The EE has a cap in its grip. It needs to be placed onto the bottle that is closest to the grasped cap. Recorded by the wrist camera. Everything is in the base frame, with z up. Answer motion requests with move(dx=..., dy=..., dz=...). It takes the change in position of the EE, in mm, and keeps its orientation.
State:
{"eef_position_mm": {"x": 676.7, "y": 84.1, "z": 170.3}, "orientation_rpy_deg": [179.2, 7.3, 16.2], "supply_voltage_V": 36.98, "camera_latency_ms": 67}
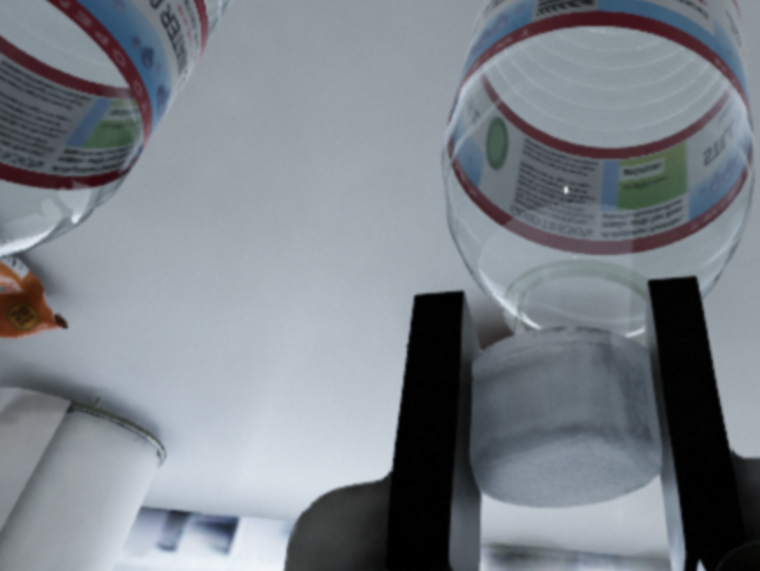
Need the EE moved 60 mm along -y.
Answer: move(dx=0.0, dy=-60.0, dz=0.0)

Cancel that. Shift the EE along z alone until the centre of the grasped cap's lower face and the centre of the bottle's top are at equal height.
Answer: move(dx=0.0, dy=0.0, dz=-20.8)
